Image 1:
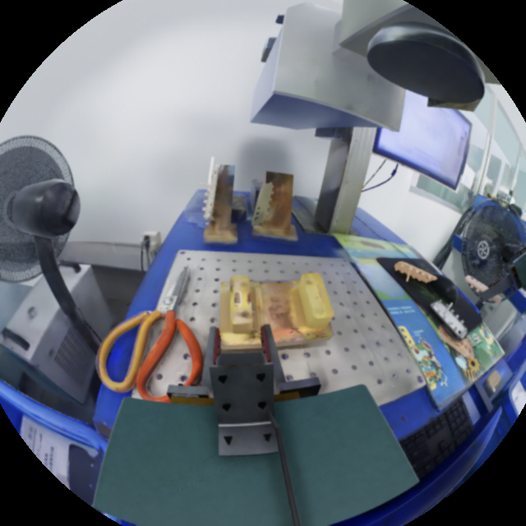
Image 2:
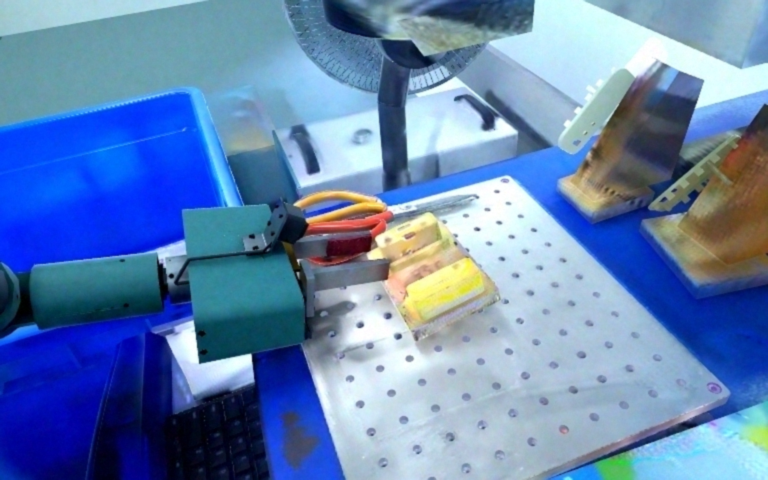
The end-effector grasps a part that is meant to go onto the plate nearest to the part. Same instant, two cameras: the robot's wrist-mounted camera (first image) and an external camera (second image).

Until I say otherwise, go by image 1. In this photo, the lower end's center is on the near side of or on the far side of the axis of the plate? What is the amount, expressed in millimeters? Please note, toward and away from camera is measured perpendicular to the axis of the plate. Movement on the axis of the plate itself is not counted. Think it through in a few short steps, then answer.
Image 1: lower end at (273, 314), plate at (284, 313)
Image 2: lower end at (430, 279), plate at (459, 303)
Let g be the gap along the axis, d the offset away from image 1's camera, and s the offset to the right in image 1
s ≈ -11.2 mm
In image 1 it looks -4.6 mm out along the axis: 0.7 g + 0.71 d + 0.02 s = -4.6
In image 2 it looks -24.3 mm across the axis (right is positive): 1.0 d + 0.1 s = -24.3
Solving: g = 17.3 mm, d = -23.2 mm
Answer: Near side, 23.2 mm
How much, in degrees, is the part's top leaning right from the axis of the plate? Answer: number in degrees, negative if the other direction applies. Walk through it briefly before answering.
Lower end at (273, 314)
30 mm back along its center line: (277, 298)
If it were straight, that would be at (278, 293)
The difference has a component of 0.0 px left
At about 1.05 px/mm, that's 0.0 / 1.05 = 0.0 mm
Its top leans asin(0.0 / 30) = 0° that way
Answer: 0
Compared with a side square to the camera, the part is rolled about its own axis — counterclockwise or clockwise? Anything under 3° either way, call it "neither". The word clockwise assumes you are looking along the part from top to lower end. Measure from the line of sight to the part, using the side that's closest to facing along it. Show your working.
Across its lower end, its midline runs from (220, 316) to (322, 310)
Square to the camera, that would run from (223, 302) to (323, 324)
So it's rolled about 19° counterclockwise
Answer: Counterclockwise
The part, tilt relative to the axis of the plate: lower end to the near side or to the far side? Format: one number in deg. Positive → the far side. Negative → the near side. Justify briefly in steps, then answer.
If it were straight, the part would be seen about 43° from end-on
It's seen about 31° from end-on
Its top leans 43 - 31 = 12° to the near side, so its lower end points to the far side
Answer: 12
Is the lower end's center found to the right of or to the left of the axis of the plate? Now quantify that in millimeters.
Left, 11.2 mm
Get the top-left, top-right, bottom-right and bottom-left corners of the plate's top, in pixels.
(178, 249), (346, 258), (427, 384), (125, 422)
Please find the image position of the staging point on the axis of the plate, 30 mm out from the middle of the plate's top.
(289, 294)
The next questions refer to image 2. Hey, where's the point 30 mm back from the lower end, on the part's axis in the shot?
(421, 253)
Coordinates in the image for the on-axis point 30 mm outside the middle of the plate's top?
(459, 277)
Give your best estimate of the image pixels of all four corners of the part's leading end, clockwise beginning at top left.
(369, 262), (442, 228), (502, 300), (415, 343)
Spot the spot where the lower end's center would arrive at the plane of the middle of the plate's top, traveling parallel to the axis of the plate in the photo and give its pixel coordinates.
(430, 294)
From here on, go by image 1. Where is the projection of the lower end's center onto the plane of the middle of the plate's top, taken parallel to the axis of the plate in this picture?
(270, 324)
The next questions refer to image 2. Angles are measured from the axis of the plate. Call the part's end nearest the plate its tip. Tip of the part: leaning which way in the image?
Right
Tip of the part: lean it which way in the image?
Left
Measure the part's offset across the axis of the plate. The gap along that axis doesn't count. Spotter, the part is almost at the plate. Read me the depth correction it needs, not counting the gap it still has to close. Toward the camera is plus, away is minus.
+9.7 mm
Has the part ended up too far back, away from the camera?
Yes
